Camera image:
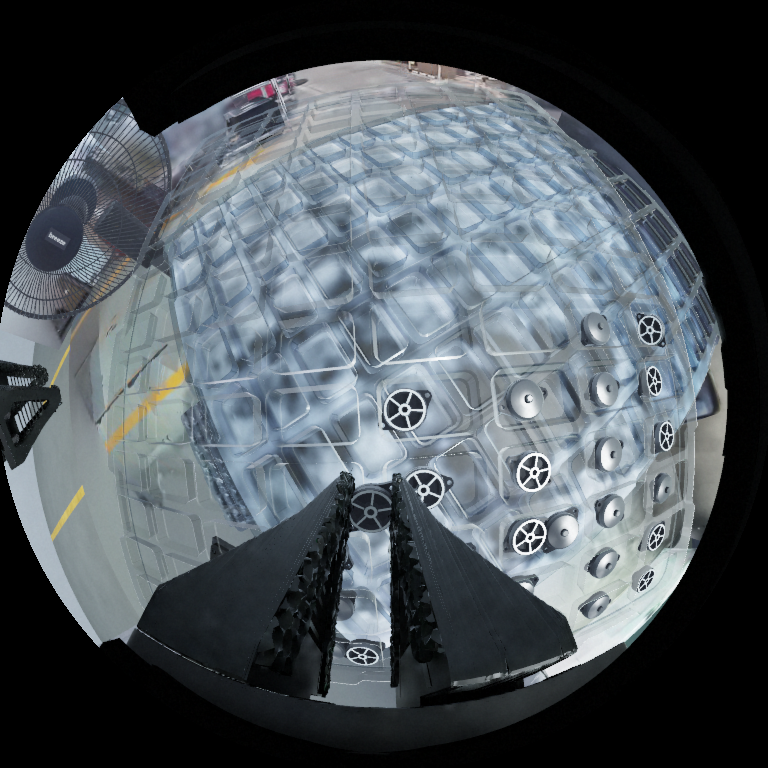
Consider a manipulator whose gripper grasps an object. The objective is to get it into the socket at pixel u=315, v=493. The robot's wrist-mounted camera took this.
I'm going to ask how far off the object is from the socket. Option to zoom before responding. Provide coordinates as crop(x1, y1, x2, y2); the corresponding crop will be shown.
crop(280, 380, 630, 730)
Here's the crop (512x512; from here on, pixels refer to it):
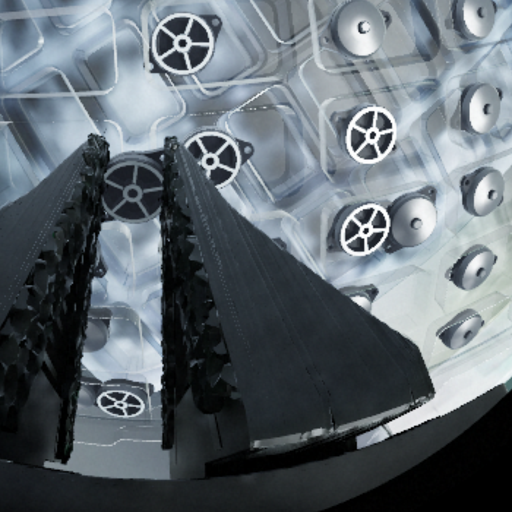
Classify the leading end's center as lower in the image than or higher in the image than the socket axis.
Lower
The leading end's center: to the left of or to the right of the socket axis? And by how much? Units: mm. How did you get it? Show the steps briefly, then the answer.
Leading end at (134, 184), socket at (51, 165)
Gap along the axis ≈ 5.1 mm
Pushed straight in, it lands at (136, 179)
Its miss has a component of 85.4 px to the right
Scale that way ≈ 3.44 px/mm
Offset = 85.4 / 3.44 = 24.8 mm
Final answer: 24.8 mm right
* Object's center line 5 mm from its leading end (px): (133, 191)
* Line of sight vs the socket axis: 24°
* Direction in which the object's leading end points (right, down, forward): [0.01, 0.08, 1.00]
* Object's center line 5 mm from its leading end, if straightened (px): (131, 189)
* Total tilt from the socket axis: 7°
